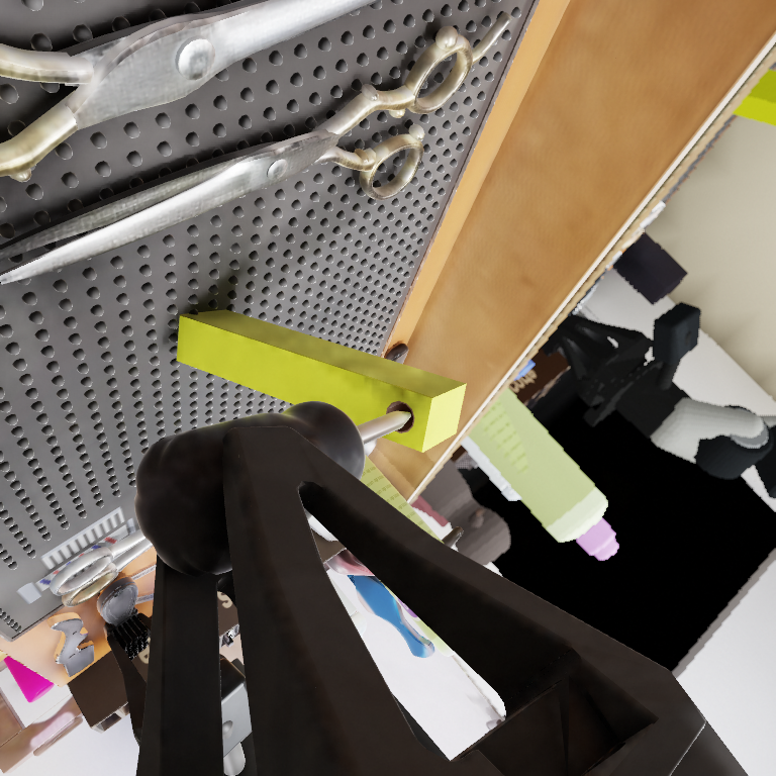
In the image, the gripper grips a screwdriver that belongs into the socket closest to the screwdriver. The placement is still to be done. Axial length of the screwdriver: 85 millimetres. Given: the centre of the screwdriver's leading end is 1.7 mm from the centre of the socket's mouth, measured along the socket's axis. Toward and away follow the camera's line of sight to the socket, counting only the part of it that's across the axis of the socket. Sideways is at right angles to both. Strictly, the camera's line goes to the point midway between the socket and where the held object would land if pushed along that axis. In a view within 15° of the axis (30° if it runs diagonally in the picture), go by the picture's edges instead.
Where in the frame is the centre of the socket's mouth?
(400, 417)
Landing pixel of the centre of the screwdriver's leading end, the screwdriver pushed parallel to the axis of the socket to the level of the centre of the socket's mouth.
(412, 413)
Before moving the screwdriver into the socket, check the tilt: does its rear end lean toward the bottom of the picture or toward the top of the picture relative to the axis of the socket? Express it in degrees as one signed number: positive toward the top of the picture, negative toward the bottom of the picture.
0.8
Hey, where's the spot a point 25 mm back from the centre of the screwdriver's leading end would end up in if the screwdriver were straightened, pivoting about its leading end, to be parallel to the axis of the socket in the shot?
(360, 436)
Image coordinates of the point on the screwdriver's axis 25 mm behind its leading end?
(361, 434)
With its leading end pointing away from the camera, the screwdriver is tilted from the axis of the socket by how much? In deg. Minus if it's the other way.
0.7
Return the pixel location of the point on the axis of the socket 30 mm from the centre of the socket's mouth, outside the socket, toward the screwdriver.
(340, 443)
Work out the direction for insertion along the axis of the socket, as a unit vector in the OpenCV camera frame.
[0.50, -0.18, 0.85]
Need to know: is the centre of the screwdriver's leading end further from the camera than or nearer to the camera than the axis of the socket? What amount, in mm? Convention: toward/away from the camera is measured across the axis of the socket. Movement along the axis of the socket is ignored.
4.1 mm nearer
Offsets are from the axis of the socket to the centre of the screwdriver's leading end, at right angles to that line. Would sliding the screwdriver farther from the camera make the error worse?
No
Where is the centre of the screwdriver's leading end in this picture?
(409, 414)
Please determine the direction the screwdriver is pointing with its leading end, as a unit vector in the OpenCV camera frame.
[0.49, -0.16, 0.86]
